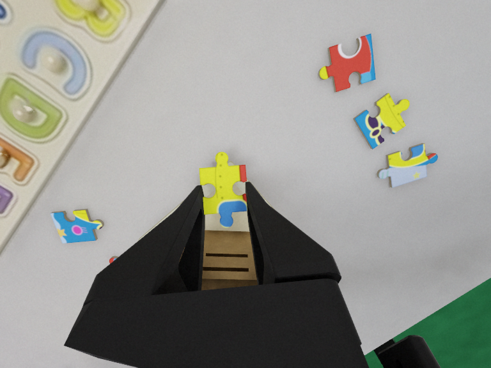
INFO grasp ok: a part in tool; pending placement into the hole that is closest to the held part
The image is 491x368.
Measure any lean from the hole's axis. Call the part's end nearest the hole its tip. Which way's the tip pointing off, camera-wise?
Toward the camera.
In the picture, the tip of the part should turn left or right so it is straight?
left
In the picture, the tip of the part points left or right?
right
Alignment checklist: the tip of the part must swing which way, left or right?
left
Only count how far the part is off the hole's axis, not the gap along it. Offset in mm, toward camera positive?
-3.8 mm
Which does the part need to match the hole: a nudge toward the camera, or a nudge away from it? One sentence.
It needs a nudge toward the camera.
